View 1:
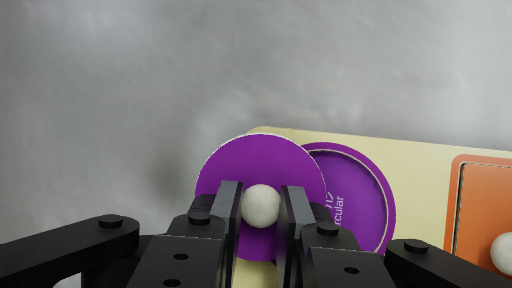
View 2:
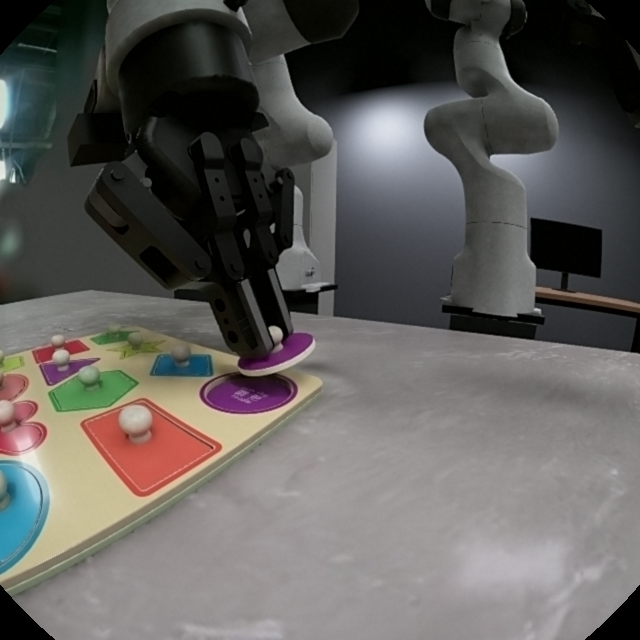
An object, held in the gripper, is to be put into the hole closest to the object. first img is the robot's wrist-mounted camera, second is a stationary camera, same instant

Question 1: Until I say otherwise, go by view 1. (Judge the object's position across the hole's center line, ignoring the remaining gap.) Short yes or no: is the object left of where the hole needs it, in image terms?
Yes

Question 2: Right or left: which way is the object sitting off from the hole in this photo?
left

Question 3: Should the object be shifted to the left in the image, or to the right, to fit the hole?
It should be shifted to the right.

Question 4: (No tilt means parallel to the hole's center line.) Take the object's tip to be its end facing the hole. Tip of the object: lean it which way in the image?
Right

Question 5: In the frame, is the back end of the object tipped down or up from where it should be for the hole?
down

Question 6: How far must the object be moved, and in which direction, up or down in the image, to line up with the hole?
6 mm down

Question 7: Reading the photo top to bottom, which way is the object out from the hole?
Toward the top
